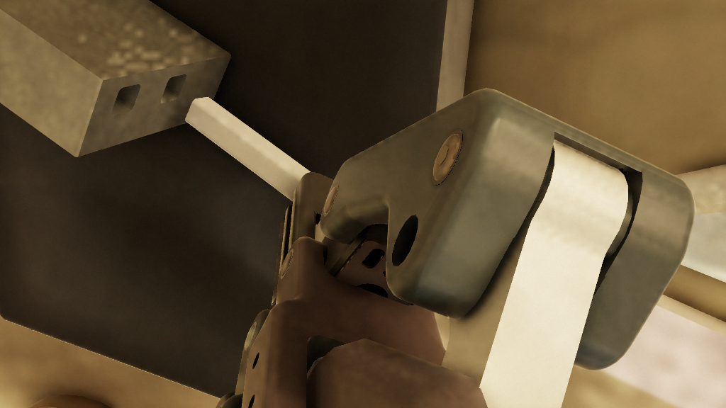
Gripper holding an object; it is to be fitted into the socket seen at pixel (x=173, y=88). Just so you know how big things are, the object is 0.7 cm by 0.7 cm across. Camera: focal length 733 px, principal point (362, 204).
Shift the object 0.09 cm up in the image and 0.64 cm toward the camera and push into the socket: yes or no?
No. Tilt the object's tail end 2 degrees up in the image and 4 degrees away from the camera, pivoting on its leading end. Then make that move, and guide it straight in.
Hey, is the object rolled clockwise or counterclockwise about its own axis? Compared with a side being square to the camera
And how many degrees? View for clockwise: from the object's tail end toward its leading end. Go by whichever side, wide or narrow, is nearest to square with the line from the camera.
27 degrees counterclockwise
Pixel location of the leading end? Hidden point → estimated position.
(197, 109)
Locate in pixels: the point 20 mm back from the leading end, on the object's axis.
(254, 151)
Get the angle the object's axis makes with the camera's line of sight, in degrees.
61
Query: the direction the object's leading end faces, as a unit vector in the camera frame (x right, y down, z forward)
[-0.78, -0.57, 0.24]
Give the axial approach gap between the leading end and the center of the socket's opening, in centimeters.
0.55
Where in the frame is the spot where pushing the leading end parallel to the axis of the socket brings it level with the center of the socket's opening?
(181, 98)
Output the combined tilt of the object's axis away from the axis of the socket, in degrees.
5
